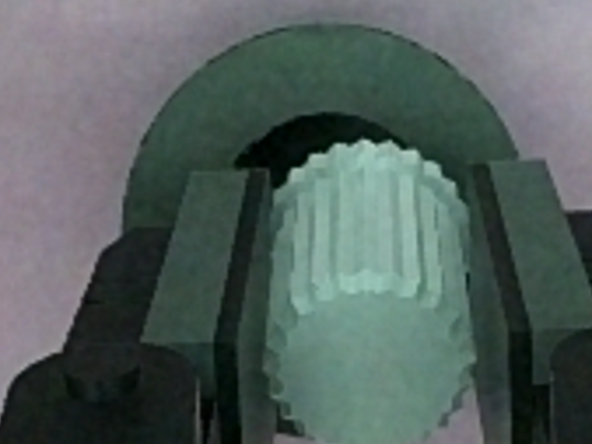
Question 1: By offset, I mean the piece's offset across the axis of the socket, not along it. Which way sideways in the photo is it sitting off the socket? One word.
right
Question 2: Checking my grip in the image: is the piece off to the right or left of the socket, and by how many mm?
Right, 3.7 mm
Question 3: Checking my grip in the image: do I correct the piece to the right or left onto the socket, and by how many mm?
Left, 3.7 mm
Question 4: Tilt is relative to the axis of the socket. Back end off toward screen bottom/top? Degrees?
Toward screen bottom, 23°
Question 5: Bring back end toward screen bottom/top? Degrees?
Toward screen top, 23°
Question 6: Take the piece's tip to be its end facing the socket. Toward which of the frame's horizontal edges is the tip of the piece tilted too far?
Toward the top edge
